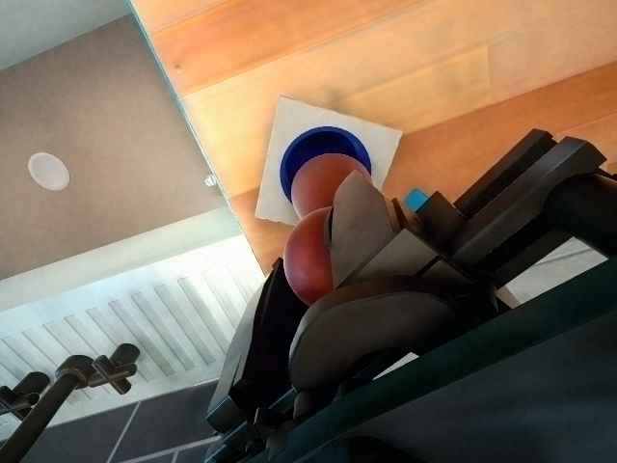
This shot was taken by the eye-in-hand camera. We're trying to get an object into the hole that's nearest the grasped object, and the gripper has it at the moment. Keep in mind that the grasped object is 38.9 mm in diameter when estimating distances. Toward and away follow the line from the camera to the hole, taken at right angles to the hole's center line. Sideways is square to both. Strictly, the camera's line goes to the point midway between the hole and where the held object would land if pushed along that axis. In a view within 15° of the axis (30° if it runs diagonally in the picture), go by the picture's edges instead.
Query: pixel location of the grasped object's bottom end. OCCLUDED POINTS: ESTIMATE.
[332, 193]
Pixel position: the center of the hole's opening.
[325, 175]
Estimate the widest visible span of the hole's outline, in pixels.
84 px
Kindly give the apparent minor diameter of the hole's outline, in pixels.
81 px
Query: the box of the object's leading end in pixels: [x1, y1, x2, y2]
[291, 152, 373, 229]
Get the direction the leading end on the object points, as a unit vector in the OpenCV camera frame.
[0.06, -0.48, 0.88]
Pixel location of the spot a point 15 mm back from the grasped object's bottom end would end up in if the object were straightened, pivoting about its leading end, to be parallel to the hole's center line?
[336, 203]
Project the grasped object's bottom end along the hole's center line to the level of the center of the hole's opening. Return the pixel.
[329, 188]
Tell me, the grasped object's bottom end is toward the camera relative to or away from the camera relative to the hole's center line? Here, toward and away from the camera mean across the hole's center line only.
away
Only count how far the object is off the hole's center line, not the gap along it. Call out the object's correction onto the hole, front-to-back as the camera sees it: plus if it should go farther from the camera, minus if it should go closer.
-7 mm
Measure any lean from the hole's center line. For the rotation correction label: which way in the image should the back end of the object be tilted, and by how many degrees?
Right, 7°
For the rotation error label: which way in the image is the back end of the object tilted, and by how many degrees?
Left, 7°
